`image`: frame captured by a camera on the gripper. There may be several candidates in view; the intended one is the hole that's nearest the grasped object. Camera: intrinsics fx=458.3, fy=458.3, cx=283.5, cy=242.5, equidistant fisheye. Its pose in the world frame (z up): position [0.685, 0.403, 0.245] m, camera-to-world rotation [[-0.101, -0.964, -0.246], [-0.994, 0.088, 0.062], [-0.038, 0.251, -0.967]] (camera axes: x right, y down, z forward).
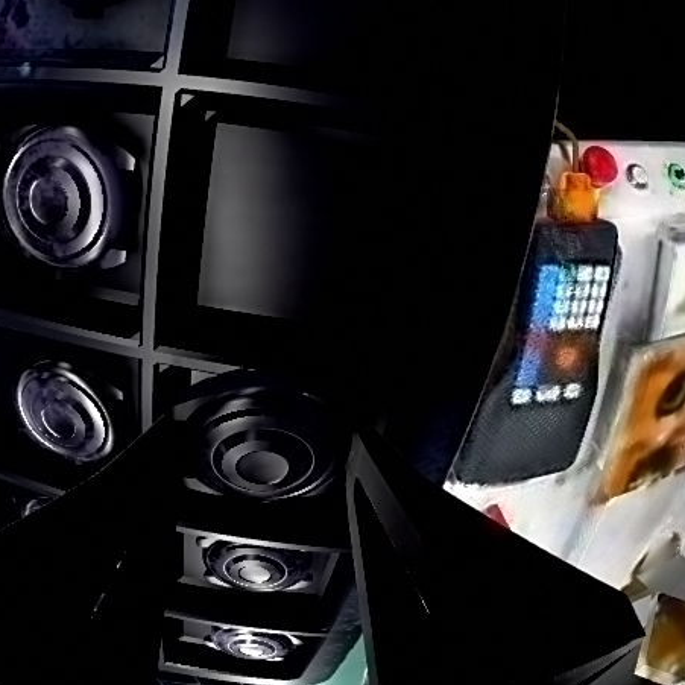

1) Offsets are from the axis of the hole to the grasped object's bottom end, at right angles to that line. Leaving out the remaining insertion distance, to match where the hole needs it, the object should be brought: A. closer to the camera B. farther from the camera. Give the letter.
B

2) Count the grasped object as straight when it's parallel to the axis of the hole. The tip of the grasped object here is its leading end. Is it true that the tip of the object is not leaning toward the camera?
No

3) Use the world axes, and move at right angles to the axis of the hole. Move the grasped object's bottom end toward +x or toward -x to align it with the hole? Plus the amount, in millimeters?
-x, 22 mm

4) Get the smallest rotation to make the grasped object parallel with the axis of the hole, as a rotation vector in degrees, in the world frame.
[-3, 8, 0]

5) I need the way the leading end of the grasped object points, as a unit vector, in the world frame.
[0.15, 0.05, -0.99]

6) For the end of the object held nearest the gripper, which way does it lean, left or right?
right

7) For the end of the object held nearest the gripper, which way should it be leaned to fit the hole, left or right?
left
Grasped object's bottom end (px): [263, 427]
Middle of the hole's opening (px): [275, 475]
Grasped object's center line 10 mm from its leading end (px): [263, 459]
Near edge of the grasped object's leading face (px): [270, 362]
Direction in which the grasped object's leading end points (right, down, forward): [-0.02, -0.39, 0.92]
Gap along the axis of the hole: 6 mm
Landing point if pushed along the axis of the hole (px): [265, 412]
